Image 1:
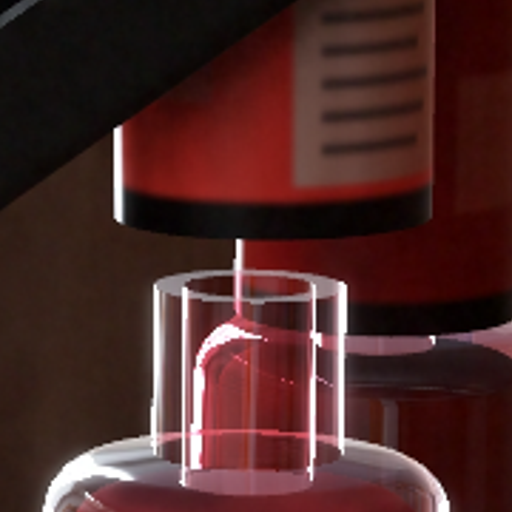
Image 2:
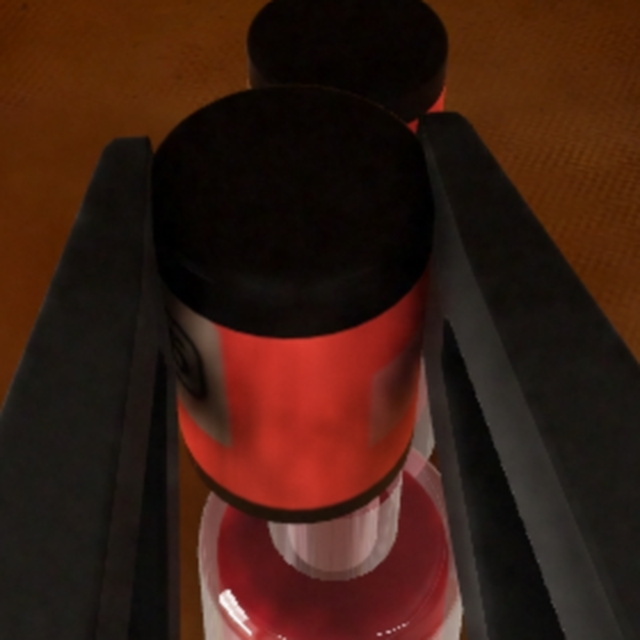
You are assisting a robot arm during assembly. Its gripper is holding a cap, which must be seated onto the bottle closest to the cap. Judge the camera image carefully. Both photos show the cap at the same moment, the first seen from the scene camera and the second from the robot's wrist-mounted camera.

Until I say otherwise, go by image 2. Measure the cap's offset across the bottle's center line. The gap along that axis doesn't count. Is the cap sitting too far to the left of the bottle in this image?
Yes
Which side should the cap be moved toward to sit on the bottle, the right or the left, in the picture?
right
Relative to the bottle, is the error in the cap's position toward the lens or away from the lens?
Away from the lens
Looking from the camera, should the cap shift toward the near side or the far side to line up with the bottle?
Near side
